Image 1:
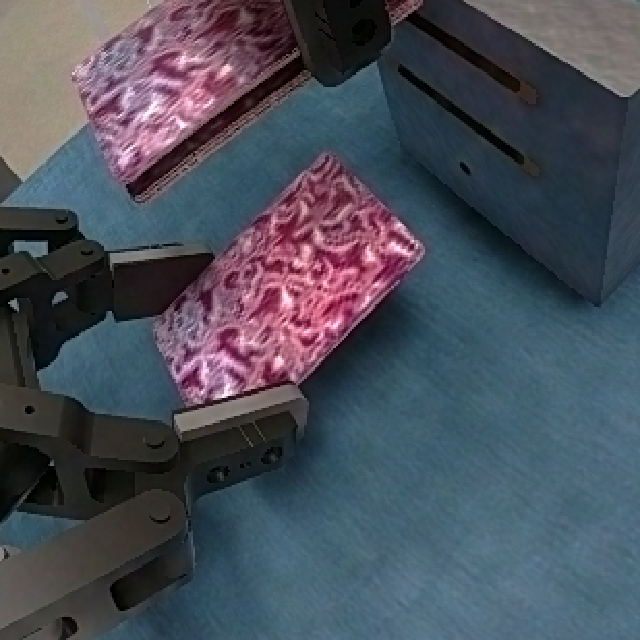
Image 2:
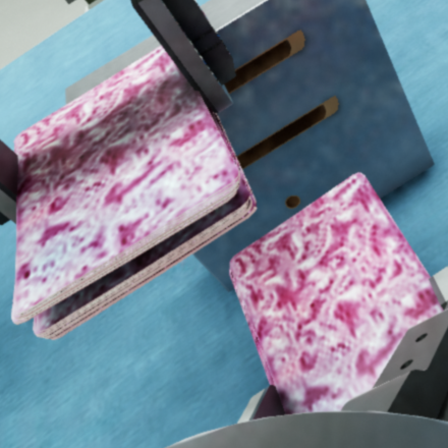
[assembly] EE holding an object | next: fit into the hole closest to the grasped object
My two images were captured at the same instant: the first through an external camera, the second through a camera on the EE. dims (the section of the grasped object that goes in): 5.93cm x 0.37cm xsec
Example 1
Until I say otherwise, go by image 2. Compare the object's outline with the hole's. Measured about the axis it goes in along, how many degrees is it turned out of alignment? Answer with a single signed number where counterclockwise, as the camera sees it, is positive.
+5 degrees
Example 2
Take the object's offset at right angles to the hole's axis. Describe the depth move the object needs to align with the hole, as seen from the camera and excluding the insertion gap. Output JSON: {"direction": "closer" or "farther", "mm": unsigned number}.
{"direction": "closer", "mm": 9.8}
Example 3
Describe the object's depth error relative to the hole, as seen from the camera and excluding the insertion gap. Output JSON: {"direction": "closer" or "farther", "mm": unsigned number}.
{"direction": "farther", "mm": 9.8}
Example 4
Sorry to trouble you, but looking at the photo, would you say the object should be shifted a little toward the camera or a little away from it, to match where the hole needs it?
toward
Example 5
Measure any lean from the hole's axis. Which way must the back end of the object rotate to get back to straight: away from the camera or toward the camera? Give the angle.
Toward the camera, 10°
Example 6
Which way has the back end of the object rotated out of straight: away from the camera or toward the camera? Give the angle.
Away from the camera, 10°
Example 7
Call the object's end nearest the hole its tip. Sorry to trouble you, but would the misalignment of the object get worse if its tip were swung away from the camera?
No
